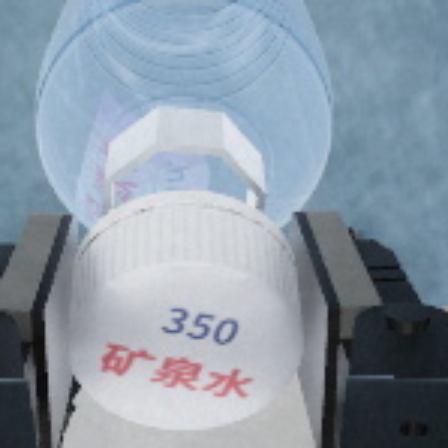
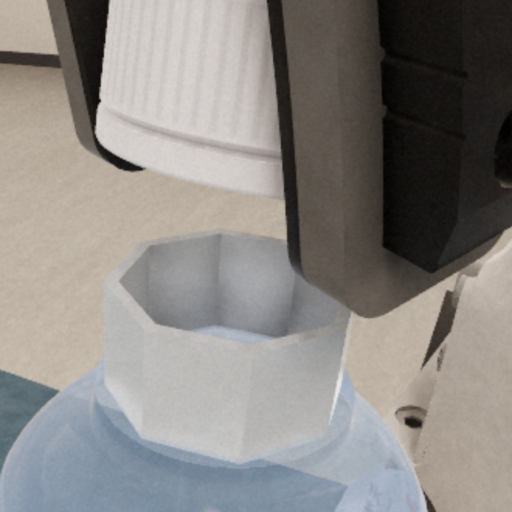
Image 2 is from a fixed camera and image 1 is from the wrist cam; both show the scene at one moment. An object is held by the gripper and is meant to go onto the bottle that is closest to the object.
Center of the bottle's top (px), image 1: [182, 216]
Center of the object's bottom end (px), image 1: [184, 277]
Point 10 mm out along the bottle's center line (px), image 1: [181, 250]
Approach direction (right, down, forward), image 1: [0.03, -0.30, 0.95]
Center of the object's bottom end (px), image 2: [259, 153]
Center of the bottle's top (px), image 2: [234, 281]
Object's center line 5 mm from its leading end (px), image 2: [266, 104]
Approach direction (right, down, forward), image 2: [0.02, 0.87, 0.49]
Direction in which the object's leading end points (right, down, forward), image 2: [-0.08, 0.90, 0.42]
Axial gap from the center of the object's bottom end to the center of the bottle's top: 13.8 mm
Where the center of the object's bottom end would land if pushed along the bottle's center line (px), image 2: [249, 275]
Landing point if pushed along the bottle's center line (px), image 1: [185, 229]
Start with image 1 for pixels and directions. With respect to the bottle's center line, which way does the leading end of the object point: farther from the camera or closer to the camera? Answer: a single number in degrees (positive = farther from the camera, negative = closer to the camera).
-7
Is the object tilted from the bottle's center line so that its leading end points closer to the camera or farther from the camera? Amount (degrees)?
7 degrees closer
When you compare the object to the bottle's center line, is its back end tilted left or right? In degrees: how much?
1 degree right
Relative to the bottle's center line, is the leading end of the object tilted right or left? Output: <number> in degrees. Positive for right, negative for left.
-1
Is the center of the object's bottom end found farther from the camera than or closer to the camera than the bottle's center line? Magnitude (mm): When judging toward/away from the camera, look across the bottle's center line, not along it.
2.3 mm farther
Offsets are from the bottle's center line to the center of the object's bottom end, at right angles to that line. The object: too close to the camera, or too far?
Too far
